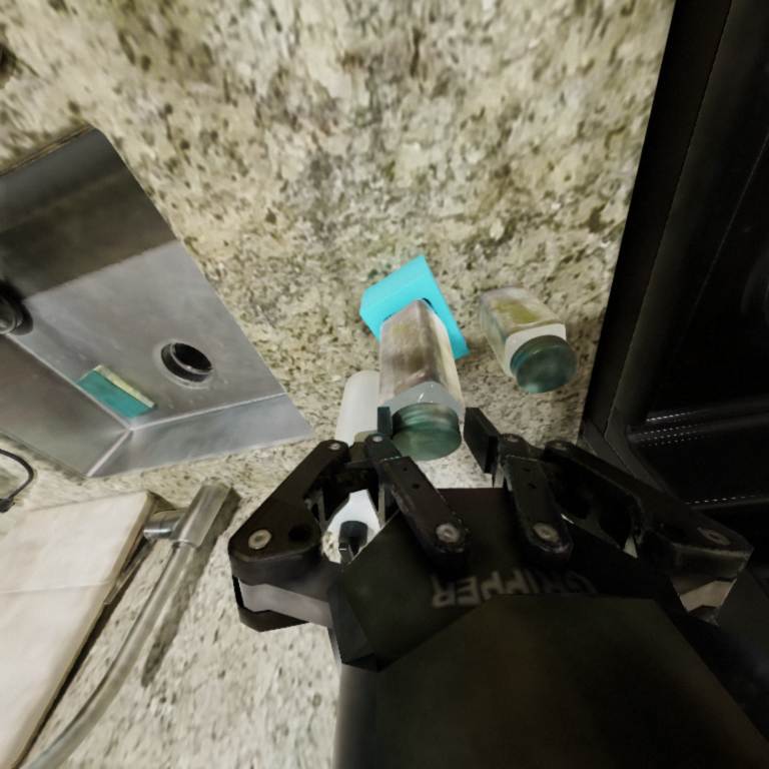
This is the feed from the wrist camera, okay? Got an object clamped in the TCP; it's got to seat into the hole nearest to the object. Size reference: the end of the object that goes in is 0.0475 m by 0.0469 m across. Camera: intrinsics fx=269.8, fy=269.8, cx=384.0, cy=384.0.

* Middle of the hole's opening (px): (414, 329)
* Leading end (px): (413, 326)
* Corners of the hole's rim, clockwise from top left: (377, 322), (426, 293), (449, 337), (404, 360)
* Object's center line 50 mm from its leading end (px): (419, 366)
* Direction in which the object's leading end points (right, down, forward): [-0.01, -0.74, 0.67]
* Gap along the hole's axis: 0.0058 m
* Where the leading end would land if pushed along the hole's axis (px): (412, 323)
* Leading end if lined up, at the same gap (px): (414, 332)

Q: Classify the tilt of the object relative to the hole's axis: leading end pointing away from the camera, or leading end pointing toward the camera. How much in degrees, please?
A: Toward, 9.0°

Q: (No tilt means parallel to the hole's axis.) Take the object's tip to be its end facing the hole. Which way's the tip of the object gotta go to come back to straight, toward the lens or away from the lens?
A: Away

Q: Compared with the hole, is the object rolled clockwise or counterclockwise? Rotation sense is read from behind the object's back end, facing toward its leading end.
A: Counterclockwise

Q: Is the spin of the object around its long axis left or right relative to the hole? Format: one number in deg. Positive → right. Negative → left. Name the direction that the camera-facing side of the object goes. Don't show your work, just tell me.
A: -7.5

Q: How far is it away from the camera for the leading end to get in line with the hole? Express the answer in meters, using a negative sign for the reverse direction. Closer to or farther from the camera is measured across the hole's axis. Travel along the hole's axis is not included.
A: 0.0062

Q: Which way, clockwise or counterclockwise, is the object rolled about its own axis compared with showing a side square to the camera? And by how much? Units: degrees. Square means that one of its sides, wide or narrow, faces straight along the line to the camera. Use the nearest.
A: Counterclockwise, 28.4°

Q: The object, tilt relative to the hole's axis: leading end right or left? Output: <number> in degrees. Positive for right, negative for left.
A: -0.1
